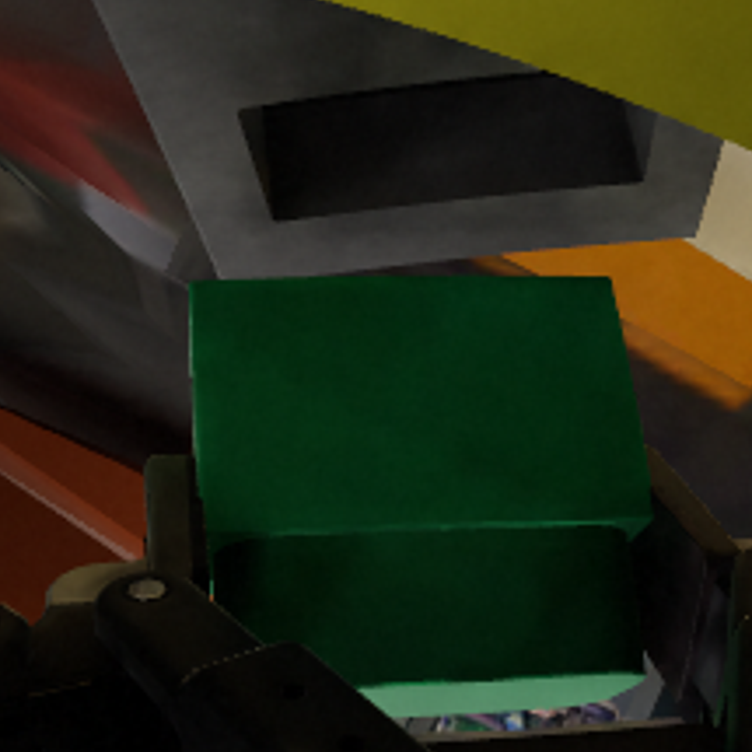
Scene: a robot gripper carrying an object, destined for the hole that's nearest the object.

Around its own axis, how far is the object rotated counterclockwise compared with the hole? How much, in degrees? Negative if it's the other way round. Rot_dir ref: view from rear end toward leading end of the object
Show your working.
Across its leading end, its midline runs from [189, 331] to [583, 324]
Matched to the hole, that would run from [194, 351] to [591, 304]
So it's rolled about 13° clockwise
Answer: -13
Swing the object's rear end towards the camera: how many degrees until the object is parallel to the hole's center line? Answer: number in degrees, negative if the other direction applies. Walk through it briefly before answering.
If it were straight, the object would be seen about 63° from end-on
It's seen about 62° from end-on
Its rear end leans 63 - 62 = 1° towards the camera, so its leading end points away from the camera
Answer: -1
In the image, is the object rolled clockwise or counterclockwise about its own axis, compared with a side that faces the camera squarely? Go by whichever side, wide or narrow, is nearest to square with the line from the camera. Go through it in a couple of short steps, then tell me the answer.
Across its leading end, its midline runs from [189, 331] to [583, 324]
Square to the camera, that would run from [194, 350] to [591, 305]
So it's rolled about 12° clockwise
Answer: clockwise
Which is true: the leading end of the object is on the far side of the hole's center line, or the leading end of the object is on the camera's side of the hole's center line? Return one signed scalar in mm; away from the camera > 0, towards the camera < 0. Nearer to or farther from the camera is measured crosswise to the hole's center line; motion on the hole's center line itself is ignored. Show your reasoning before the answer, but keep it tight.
Leading end at [392, 325], hole at [456, 144]
Gap along the axis ≈ 27.0 mm
Pushed straight in, it lands at [373, 182]
Its miss has a component of 26.6 px away from the camera
Scale that way ≈ 3.48 px/mm
Offset = 26.6 / 3.48 = 7.6 mm
Answer: 7.6
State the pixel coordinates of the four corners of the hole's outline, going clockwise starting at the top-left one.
[235, 109], [666, 61], [643, 183], [273, 223]
